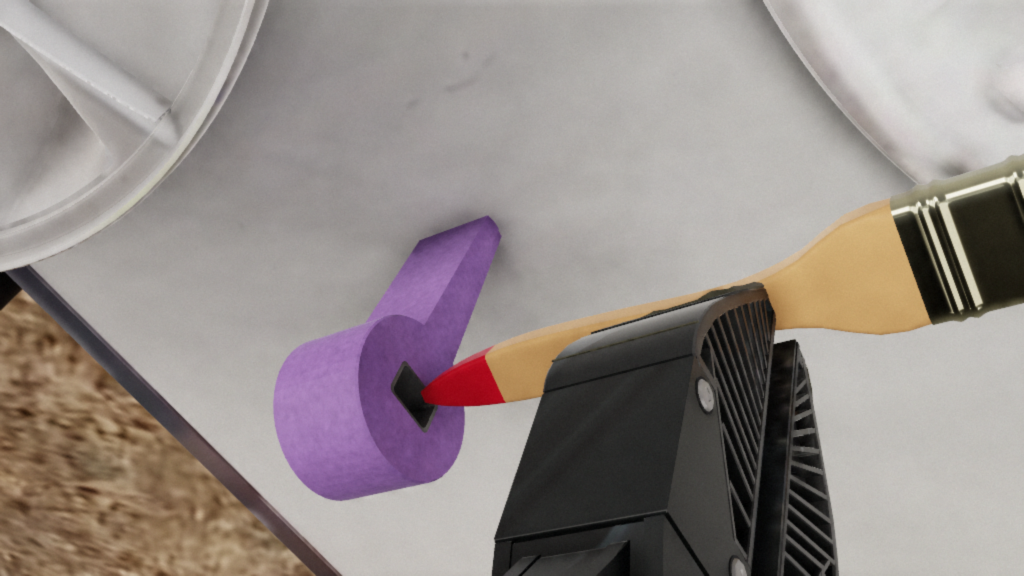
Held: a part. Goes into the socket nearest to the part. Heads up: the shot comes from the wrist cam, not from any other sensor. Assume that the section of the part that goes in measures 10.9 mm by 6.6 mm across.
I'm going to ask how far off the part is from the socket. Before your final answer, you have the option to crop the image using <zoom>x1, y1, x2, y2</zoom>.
<zoom>370, 300, 580, 510</zoom>
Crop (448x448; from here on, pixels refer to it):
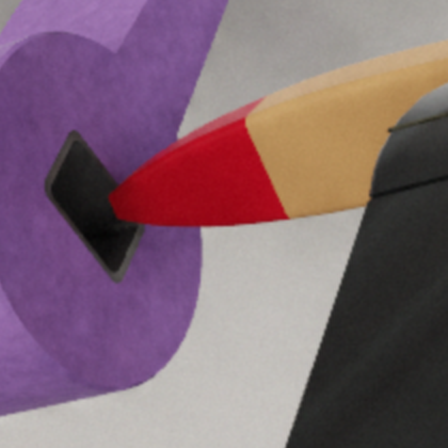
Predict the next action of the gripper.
Roll the part 17° anticlockwise, as seen from its back end. Move the part 4 mm nearer to the camera. Then guide it straight in.
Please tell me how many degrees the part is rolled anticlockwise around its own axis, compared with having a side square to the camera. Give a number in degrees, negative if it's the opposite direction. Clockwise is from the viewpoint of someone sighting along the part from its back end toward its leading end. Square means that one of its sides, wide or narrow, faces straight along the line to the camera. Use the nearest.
18
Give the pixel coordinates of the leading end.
(121, 200)
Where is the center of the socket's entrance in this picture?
(95, 206)
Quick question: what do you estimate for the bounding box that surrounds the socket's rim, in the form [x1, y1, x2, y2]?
[48, 135, 140, 277]
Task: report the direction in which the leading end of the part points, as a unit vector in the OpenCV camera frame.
[-0.83, 0.27, 0.49]
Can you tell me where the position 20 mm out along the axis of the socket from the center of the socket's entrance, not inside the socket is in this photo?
(256, 163)
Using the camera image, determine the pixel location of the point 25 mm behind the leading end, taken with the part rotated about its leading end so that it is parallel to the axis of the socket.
(323, 146)
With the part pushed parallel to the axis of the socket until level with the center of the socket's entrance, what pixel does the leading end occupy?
(119, 200)
